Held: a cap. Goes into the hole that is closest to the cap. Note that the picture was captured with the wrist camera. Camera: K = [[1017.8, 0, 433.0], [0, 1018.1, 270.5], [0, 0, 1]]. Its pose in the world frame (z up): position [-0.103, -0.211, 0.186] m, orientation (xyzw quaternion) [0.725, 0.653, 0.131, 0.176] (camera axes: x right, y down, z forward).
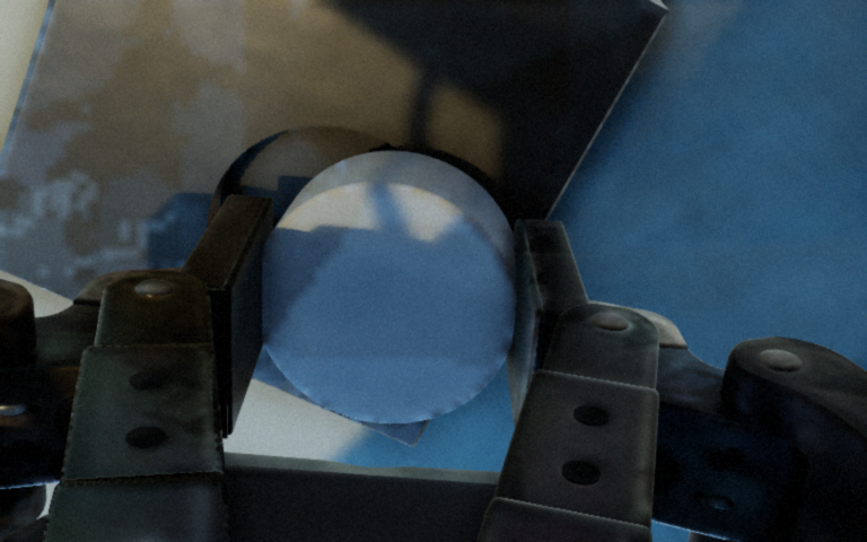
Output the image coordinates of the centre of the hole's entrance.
(328, 242)
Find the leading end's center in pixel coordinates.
(396, 268)
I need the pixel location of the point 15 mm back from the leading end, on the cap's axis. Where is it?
(383, 308)
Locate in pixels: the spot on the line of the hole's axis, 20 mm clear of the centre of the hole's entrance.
(310, 296)
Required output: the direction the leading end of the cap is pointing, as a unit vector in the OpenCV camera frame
[0.10, -0.39, 0.91]
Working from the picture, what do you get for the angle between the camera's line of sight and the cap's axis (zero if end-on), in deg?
24 degrees
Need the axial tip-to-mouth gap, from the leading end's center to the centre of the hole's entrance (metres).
0.0068 m
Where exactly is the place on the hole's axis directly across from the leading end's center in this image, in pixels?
(322, 260)
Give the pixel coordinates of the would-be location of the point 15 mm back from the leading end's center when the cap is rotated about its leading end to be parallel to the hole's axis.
(389, 312)
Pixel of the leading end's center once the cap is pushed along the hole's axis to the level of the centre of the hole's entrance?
(399, 251)
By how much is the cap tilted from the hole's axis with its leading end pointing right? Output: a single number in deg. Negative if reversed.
4
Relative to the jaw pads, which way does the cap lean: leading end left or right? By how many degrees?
right, 6 degrees
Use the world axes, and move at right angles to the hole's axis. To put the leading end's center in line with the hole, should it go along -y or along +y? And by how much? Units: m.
-y, 0.0117 m
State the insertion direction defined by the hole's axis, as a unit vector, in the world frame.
[0.00, 0.00, -1.00]
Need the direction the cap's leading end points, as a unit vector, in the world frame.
[0.04, 0.06, -1.00]
